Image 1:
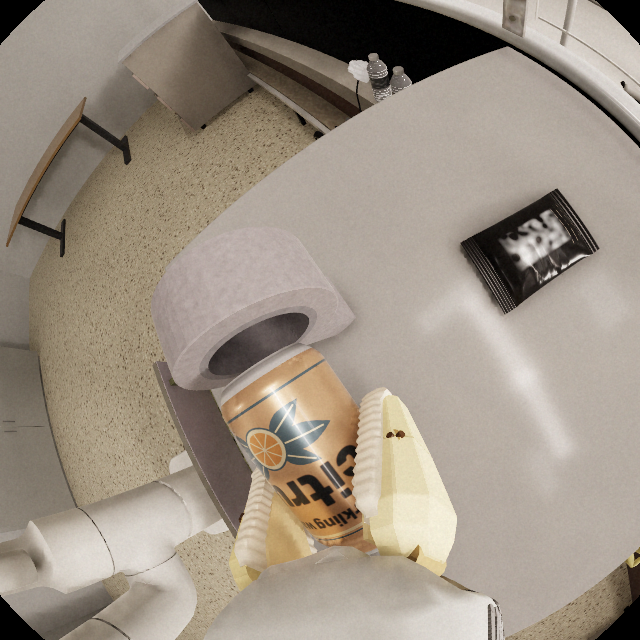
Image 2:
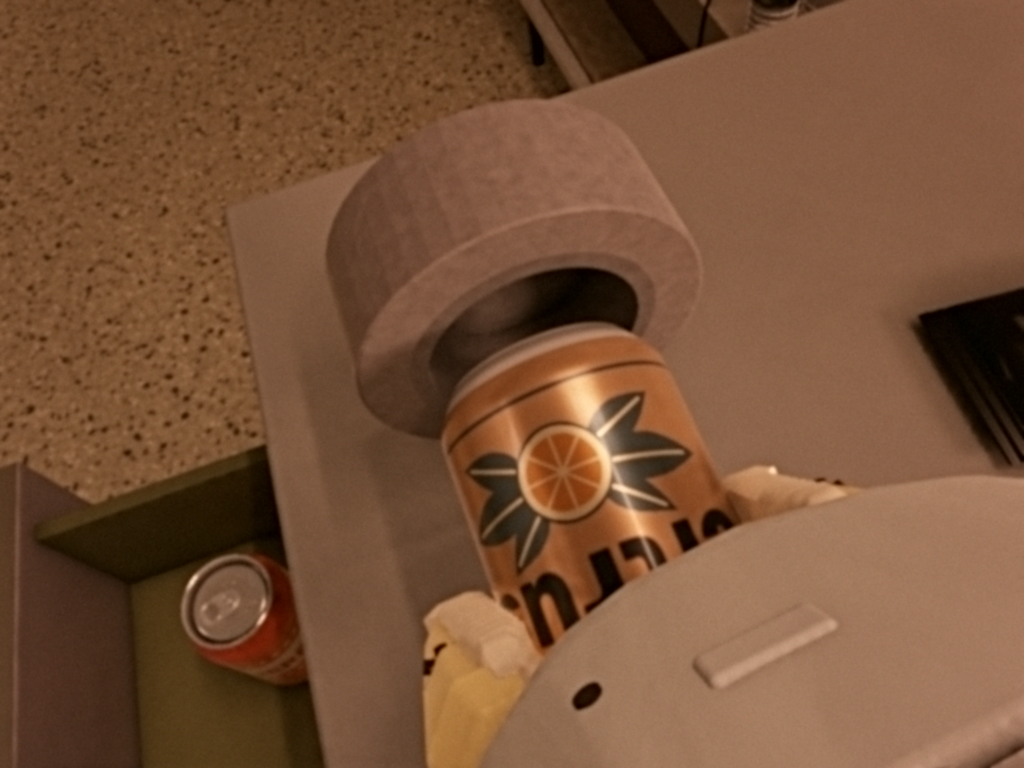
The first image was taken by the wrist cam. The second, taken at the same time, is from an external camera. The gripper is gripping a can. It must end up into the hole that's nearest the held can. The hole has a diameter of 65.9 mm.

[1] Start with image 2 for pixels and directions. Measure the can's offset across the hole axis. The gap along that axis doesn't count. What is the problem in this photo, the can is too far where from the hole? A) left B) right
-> A
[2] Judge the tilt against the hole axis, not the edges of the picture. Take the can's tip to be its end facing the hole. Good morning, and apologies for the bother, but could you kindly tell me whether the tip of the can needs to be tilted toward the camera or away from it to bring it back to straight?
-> Away
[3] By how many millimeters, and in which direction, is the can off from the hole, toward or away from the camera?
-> 6.8 mm toward the camera
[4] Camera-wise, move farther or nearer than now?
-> Farther
